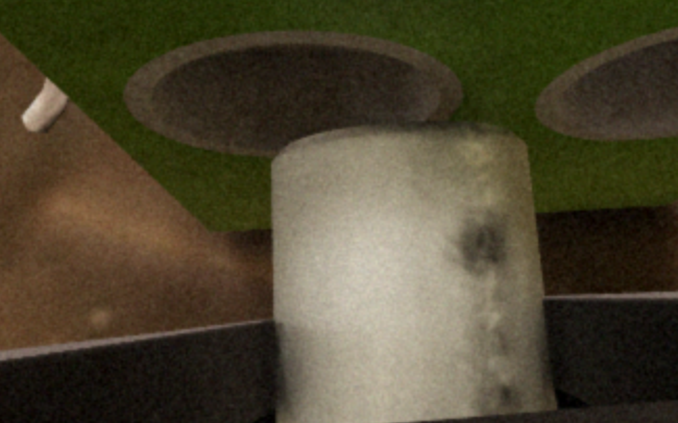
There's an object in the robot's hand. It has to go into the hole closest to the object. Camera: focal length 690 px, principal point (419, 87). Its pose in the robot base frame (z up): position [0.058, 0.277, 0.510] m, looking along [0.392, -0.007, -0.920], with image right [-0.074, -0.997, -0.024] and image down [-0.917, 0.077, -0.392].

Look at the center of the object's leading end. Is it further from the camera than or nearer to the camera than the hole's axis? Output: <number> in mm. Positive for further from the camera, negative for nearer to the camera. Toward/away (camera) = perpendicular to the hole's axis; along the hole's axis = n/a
8.0

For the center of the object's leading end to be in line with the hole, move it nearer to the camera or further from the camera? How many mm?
nearer, 8.0 mm

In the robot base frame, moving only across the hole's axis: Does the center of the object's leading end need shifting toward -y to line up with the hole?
no

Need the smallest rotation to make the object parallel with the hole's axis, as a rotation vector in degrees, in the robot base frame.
[0, 8, 0]

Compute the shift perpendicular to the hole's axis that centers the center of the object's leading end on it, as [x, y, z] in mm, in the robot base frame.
[0.0, 11.7, 9.2]

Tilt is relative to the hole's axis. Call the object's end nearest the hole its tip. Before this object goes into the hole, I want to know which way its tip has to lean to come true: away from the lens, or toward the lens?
Away from the lens

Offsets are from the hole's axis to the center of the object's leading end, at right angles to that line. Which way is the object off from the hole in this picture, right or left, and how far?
Right, 12.6 mm
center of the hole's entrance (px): (300, 107)
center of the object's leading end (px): (399, 147)
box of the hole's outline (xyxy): [151, 43, 438, 151]
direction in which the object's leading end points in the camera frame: [-0.07, -0.96, 0.26]
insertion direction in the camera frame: [-0.07, -0.92, 0.39]
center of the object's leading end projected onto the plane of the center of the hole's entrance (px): (397, 125)
